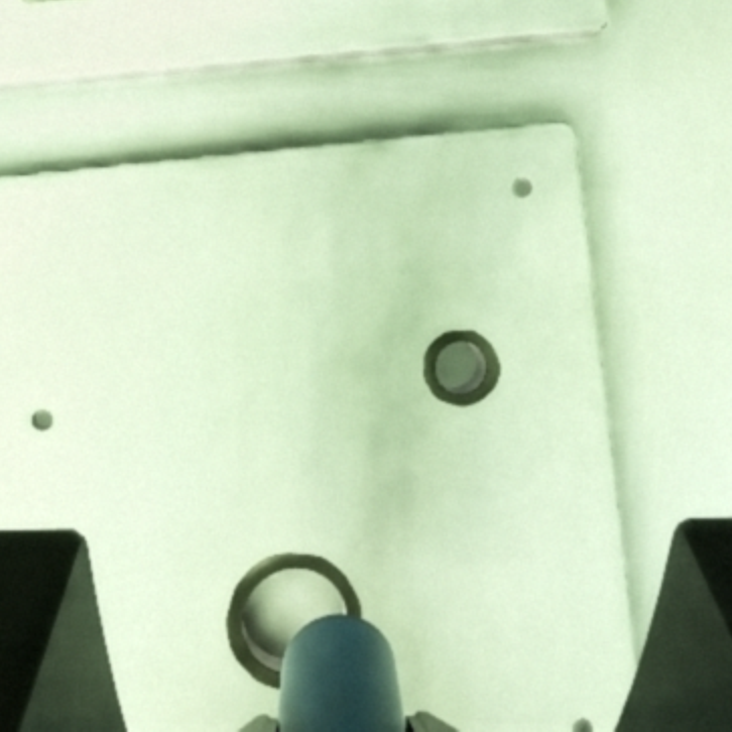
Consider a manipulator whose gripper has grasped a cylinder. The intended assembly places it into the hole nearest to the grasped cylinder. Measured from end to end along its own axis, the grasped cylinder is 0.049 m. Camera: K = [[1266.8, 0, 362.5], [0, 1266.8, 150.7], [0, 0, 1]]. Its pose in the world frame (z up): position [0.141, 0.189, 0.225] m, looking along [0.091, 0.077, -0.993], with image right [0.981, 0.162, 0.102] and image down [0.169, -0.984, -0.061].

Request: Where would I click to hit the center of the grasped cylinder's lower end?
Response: (338, 670)
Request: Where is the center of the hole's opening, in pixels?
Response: (294, 622)
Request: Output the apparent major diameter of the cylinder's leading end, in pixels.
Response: 116 px
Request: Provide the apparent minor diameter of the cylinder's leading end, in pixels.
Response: 113 px
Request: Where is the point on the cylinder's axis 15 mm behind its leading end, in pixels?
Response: (340, 713)
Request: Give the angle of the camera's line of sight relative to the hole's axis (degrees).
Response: 17.1 degrees
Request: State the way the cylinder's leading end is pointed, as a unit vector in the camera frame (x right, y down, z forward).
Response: [-0.03, 0.04, 1.00]
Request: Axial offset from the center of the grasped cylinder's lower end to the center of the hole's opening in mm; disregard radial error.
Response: 29.0 mm
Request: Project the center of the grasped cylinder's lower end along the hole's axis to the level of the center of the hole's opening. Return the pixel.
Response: (324, 609)
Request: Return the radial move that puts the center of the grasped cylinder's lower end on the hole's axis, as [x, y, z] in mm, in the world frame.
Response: [-4.4, -2.7, 0.0]
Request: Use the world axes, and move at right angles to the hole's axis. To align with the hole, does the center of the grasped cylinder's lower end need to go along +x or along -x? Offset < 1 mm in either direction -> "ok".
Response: -x
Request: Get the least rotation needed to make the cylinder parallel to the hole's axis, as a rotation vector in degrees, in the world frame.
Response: [-2, 4, 0]
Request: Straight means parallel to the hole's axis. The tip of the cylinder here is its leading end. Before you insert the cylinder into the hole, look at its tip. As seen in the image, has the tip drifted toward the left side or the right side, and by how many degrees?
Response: The right side, 4.1 degrees
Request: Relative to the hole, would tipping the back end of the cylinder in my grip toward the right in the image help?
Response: Yes
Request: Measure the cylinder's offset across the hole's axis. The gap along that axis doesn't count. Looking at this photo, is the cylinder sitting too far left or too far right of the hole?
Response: It's sitting too far right.
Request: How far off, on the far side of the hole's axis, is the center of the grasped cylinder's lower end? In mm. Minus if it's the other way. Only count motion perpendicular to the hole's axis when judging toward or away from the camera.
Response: -0.9
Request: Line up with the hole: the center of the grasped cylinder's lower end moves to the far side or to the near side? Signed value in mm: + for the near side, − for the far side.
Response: -0.9
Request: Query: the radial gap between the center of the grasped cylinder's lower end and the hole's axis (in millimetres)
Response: 5.1 mm
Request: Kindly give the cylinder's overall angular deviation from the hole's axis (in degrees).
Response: 4.1 degrees
